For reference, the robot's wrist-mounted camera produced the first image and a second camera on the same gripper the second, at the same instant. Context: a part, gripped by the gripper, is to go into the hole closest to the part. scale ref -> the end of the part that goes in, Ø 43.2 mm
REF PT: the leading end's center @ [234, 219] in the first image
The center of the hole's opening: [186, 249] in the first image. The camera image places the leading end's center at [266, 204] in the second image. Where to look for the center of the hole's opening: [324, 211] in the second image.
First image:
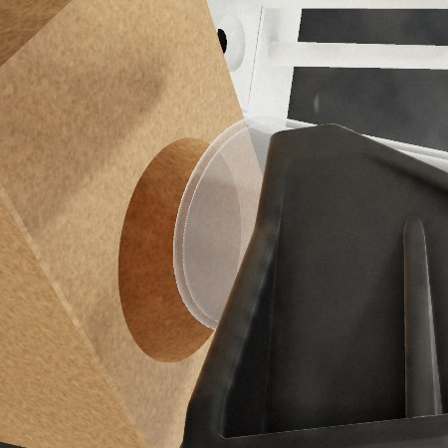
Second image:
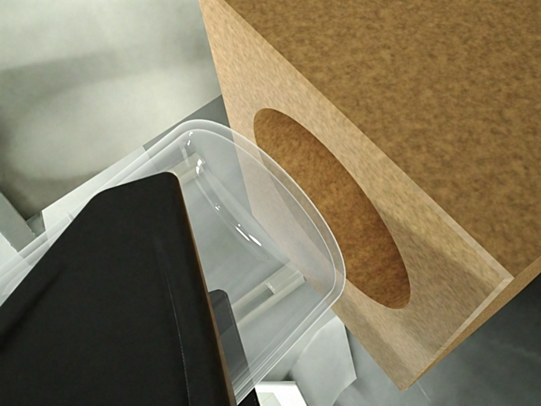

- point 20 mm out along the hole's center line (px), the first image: [278, 260]
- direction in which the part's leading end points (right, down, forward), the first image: [-0.88, -0.21, 0.43]
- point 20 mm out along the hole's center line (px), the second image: [236, 276]
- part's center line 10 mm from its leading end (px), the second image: [228, 239]
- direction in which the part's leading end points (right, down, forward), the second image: [0.70, -0.64, 0.32]
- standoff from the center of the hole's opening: 0.7 cm
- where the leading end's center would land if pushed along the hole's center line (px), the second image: [296, 183]
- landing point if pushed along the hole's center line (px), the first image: [203, 216]
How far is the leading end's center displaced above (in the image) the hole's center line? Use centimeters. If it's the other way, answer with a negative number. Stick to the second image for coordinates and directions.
+0.7
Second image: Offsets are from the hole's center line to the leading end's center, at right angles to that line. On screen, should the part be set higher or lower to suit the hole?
lower
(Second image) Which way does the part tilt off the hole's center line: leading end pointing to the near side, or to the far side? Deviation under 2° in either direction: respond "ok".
far side
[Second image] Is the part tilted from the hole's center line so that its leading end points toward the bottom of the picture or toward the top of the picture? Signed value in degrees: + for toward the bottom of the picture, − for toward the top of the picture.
-7
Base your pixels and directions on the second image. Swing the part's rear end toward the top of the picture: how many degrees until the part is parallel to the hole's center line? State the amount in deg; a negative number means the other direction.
+7
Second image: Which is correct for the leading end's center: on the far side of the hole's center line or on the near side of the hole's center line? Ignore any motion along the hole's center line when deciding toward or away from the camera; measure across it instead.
far side
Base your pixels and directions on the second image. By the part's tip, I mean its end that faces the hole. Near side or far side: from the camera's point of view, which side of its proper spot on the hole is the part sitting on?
Far side
